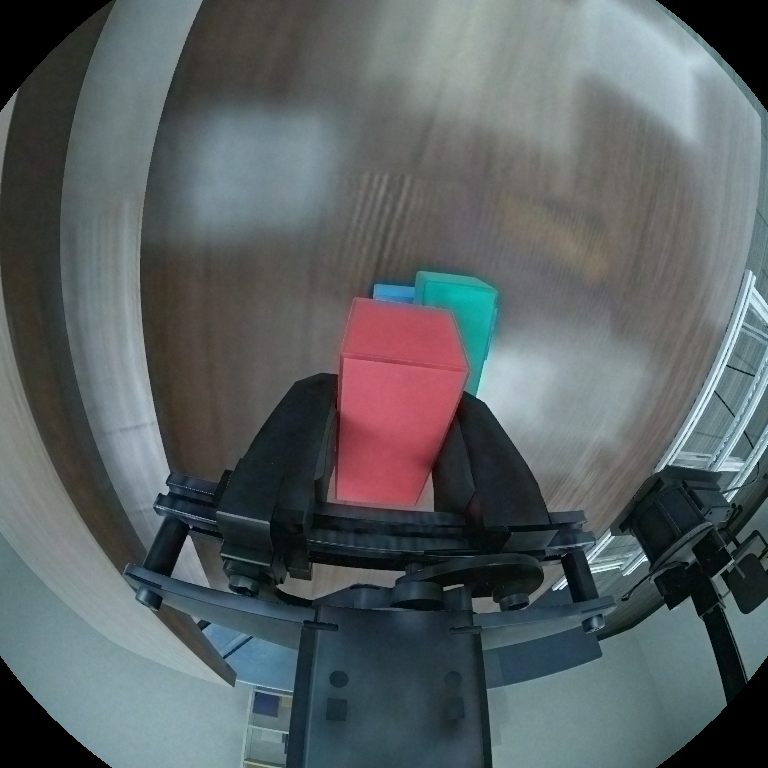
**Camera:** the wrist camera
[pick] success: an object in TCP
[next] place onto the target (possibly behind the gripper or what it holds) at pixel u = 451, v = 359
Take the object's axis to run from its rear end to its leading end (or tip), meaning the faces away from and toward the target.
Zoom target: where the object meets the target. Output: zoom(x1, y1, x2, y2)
zoom(240, 150, 590, 500)
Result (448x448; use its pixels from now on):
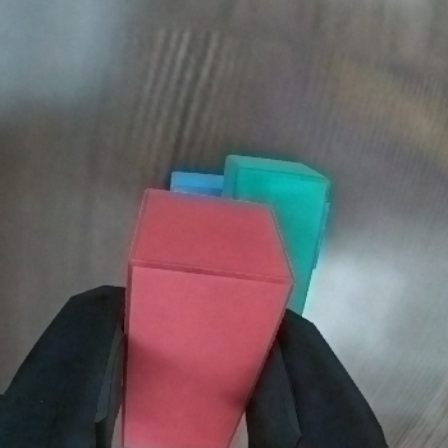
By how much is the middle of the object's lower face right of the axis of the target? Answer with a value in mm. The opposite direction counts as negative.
-24.7
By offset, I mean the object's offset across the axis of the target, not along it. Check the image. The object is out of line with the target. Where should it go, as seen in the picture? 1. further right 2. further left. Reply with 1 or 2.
1
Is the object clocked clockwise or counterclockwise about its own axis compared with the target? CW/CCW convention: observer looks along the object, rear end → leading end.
Clockwise
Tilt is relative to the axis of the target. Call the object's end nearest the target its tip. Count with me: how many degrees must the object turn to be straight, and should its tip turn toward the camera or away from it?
10 degrees, away from the camera.
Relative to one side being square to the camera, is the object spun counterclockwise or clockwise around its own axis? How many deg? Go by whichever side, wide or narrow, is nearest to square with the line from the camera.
7° clockwise
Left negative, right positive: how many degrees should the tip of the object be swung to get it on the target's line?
-6°
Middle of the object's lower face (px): (190, 299)
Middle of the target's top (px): (270, 268)
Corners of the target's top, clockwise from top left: (237, 166), (333, 179), (295, 349), (213, 346)
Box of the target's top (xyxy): [213, 166, 333, 349]
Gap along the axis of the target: 20.2 mm
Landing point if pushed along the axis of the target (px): (188, 268)
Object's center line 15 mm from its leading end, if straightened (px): (193, 329)
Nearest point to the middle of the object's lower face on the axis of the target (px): (286, 297)
